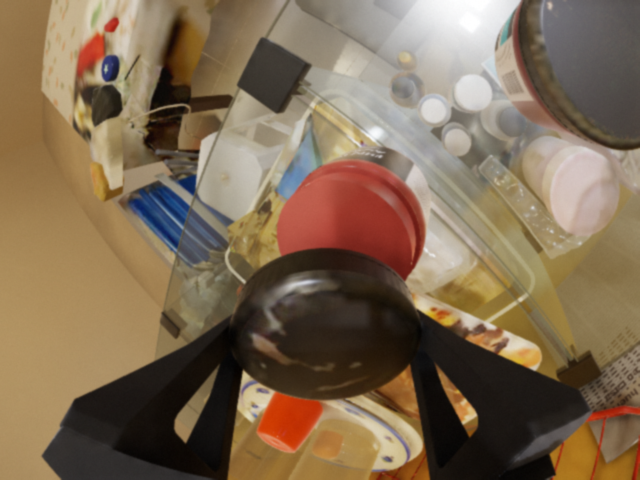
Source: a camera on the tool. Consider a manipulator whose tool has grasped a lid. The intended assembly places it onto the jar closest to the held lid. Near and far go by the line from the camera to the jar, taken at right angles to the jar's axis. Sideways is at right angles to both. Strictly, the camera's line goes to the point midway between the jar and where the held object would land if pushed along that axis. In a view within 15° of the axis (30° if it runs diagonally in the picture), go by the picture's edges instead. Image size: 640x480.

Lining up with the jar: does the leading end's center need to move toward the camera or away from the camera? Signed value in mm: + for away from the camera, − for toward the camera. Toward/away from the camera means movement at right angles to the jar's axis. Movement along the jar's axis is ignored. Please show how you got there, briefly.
Leading end at (325, 326), jar at (339, 250)
Gap along the axis ≈ 26.2 mm
Pushed straight on, it lands at (347, 287)
Its miss has a component of 26.9 px away from the camera
Scale that way ≈ 1.81 px/mm
Offset = 26.9 / 1.81 = 14.9 mm
=> -14.9

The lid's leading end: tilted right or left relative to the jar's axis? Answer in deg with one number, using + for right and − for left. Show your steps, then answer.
Leading end at (325, 326)
10 mm back along its center line: (325, 345)
If it were straight, that would be at (314, 344)
The difference has a component of 10.2 px right
At about 2.78 px/mm, that's 10.2 / 2.78 = 3.7 mm
Its tail end leans asin(3.7 / 10) = 22° that way, so its leading end points left
=> -22

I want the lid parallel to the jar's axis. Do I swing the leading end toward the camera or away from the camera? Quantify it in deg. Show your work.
Leading end at (325, 326)
10 mm back along its center line: (325, 345)
If it were straight, that would be at (314, 344)
The difference has a component of 2.8 px toward the camera
At about 1.65 px/mm, that's 2.8 / 1.65 = 1.7 mm
Its tail end leans asin(1.7 / 10) = 10° that way, so its leading end points away from the camera
=> Toward, 10°
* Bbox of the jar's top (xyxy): [276, 179, 411, 308]
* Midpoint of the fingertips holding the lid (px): (325, 324)
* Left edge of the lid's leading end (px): (238, 294)
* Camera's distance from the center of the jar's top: 11.9 cm
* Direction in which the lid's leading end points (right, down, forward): [0.00, -0.47, 0.88]
